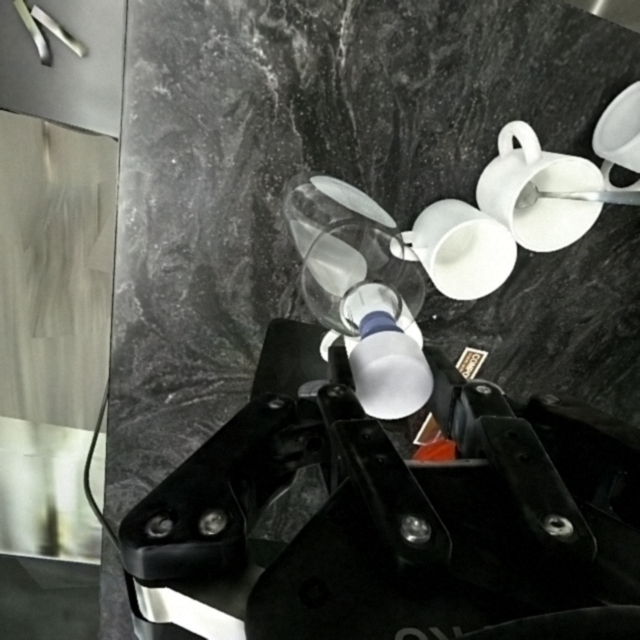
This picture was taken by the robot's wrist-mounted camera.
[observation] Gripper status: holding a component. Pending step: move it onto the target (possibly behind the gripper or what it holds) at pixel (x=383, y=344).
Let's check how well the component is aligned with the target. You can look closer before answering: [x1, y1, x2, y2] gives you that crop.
[340, 290, 450, 400]
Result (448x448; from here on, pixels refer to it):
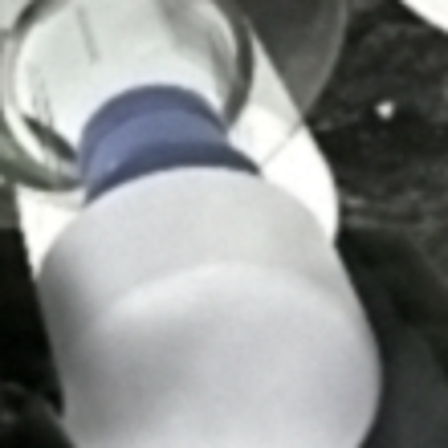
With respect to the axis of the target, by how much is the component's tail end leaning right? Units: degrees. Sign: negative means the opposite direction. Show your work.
Leading end at (184, 298)
10 mm back along its center line: (203, 358)
If it were straight, that would be at (202, 358)
The difference has a component of 0.7 px right
At about 10.31 px/mm, that's 0.7 / 10.31 = 0.1 mm
Its tail end leans asin(0.1 / 10) = 1° that way, so its leading end points left
Answer: 1
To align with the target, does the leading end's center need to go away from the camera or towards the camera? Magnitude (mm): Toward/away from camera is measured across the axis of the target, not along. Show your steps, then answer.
Leading end at (184, 298), target at (177, 223)
Gap along the axis ≈ 8.4 mm
Pushed straight on, it lands at (170, 252)
Its miss has a component of 25.0 px away from the camera
Scale that way ≈ 7.64 px/mm
Offset = 25.0 / 7.64 = 3.3 mm
Answer: towards, 3.3 mm
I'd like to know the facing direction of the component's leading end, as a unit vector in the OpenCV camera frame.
[-0.05, -0.49, 0.87]
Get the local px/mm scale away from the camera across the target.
7.7
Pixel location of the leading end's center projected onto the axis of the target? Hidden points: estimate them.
(191, 269)
